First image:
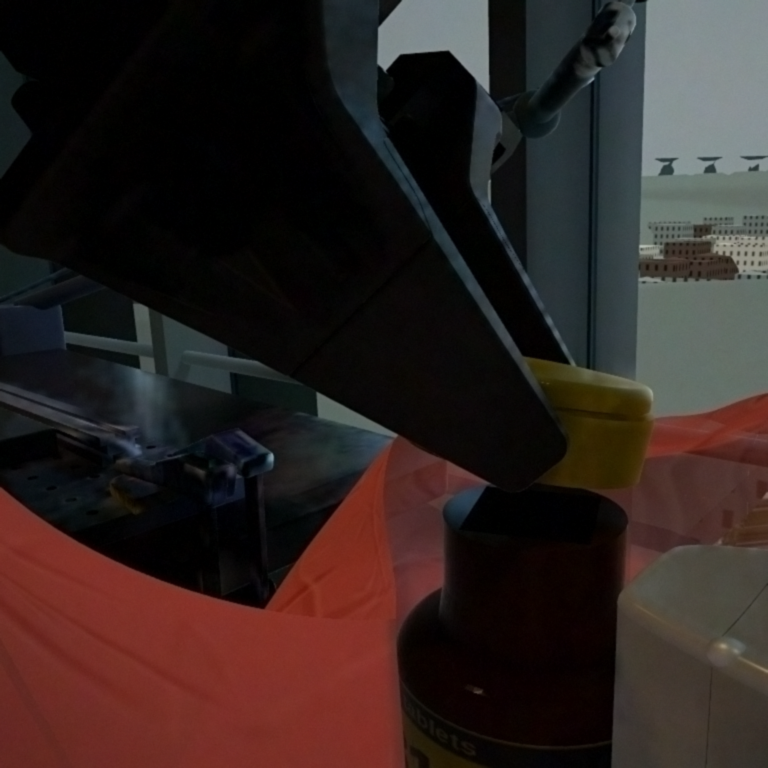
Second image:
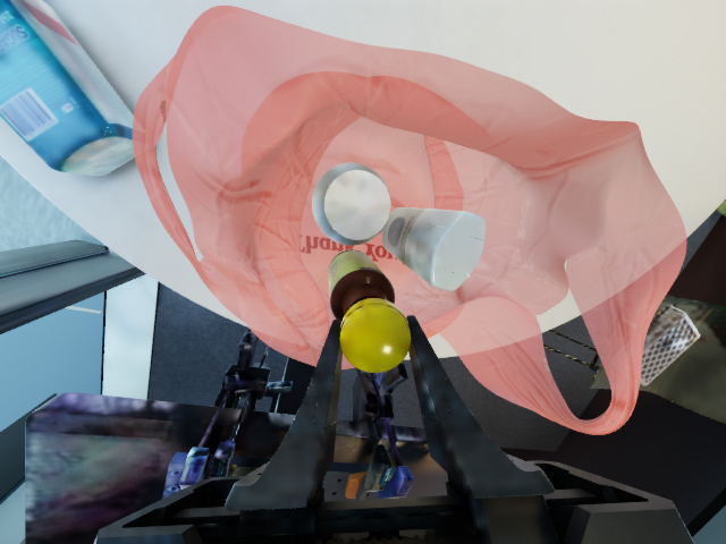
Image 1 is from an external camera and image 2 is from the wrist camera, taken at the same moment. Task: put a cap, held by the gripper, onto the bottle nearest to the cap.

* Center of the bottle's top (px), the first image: [533, 512]
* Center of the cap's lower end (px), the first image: [518, 453]
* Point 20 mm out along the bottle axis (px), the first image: [534, 399]
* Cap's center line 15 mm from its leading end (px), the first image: [534, 366]
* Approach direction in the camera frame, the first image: [0.03, 0.98, 0.21]
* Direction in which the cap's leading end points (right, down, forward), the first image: [-0.16, 0.98, 0.13]
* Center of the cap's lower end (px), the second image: [374, 329]
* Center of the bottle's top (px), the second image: [370, 317]
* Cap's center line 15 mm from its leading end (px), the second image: [375, 341]
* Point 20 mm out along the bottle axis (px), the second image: [376, 335]
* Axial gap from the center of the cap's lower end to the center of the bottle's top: 10.5 mm
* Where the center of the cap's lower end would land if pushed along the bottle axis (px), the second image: [370, 321]
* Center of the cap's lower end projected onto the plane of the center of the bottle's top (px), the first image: [518, 511]

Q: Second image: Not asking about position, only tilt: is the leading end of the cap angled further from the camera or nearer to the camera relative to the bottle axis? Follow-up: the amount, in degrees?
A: Further, 10°

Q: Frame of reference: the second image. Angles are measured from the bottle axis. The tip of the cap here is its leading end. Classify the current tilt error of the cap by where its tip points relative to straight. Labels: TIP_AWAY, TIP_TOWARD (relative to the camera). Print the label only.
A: TIP_AWAY

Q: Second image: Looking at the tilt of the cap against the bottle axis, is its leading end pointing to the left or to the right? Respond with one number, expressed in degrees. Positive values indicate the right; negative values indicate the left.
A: +6

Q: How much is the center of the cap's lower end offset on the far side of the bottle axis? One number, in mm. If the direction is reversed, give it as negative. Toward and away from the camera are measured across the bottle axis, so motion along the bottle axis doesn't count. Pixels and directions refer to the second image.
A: +2.5

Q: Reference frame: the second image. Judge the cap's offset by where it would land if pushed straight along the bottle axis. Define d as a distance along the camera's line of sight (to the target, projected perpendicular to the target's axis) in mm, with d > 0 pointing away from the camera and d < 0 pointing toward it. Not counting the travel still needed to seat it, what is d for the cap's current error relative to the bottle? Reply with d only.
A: 2.5

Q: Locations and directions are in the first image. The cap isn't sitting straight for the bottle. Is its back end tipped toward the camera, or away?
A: Away

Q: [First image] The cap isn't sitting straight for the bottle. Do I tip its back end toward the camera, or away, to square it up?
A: Toward
